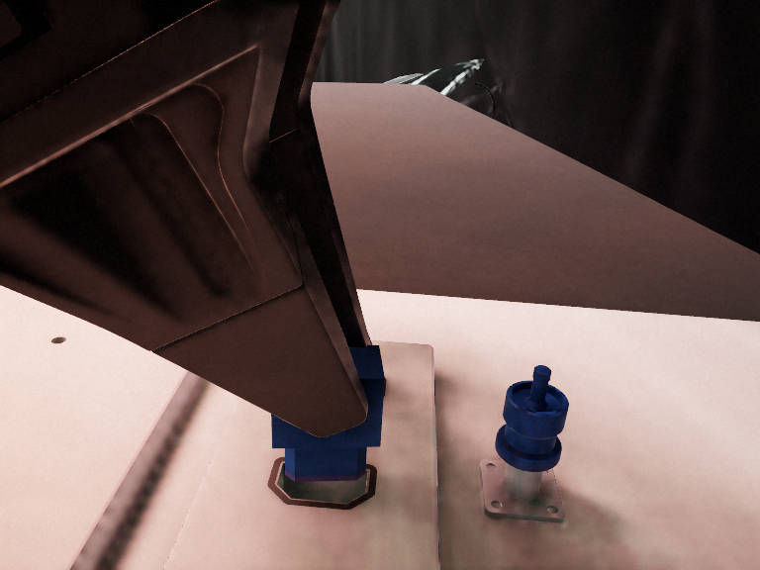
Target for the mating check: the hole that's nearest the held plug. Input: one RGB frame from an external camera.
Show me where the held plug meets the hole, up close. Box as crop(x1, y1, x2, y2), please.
crop(240, 390, 390, 540)
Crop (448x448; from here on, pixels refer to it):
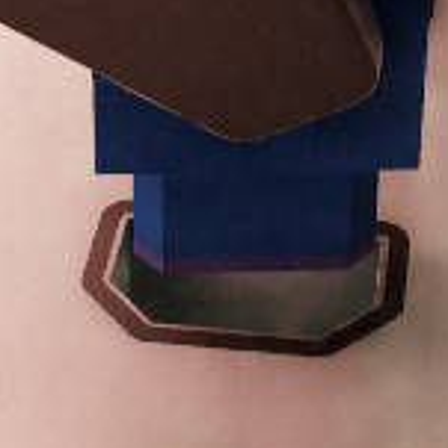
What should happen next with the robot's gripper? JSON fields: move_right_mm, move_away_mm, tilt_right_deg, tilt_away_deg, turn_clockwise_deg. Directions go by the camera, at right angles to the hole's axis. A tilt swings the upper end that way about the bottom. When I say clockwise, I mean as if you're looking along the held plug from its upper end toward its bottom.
{"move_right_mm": -0.6, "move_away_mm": -0.4, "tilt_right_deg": 1, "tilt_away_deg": 0, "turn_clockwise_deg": 0}
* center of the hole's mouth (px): [245, 276]
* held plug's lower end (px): [254, 231]
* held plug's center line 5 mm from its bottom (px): [255, 175]
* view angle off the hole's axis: 48°
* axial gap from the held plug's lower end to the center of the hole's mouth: 4 mm
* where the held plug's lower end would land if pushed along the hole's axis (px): [253, 272]
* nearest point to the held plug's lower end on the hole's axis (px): [246, 235]
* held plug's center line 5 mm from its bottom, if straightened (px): [256, 175]
